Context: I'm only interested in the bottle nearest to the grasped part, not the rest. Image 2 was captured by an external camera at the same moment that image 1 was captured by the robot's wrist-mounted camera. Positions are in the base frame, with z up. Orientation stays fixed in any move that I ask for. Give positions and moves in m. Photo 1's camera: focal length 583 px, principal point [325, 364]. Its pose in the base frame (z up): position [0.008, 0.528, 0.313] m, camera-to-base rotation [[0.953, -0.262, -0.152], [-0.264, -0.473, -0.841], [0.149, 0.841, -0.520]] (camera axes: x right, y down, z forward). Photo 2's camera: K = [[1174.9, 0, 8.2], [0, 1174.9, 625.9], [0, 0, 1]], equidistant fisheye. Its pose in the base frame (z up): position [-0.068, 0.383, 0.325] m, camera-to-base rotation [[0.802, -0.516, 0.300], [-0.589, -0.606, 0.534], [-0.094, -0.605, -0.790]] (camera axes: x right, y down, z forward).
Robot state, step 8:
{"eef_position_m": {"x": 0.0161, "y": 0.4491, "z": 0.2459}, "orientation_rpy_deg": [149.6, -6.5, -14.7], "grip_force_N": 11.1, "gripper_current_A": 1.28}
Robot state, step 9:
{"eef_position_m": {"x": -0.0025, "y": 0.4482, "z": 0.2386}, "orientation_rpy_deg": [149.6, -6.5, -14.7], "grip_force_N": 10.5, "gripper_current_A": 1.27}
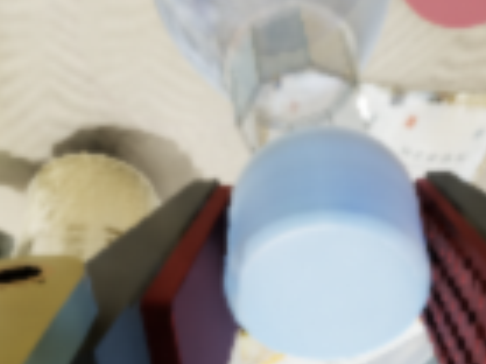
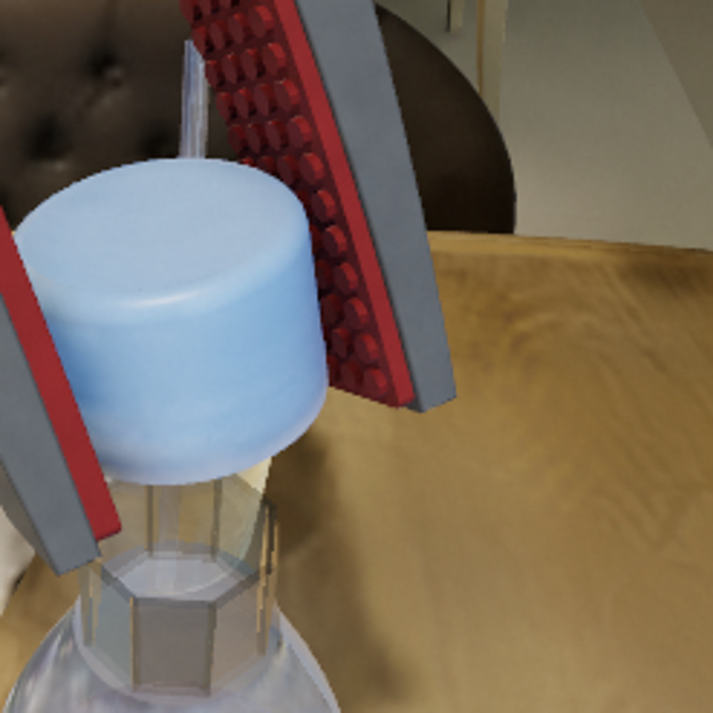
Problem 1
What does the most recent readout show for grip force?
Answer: 10.5 N
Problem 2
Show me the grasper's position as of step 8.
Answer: {"x": 0.0161, "y": 0.4491, "z": 0.2459}
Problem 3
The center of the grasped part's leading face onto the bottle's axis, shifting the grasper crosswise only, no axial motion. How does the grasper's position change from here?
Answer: {"x": -0.0003, "y": 0.0002, "z": 0.0000}
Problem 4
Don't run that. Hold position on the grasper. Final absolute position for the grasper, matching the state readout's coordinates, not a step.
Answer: {"x": -0.0025, "y": 0.4482, "z": 0.2386}
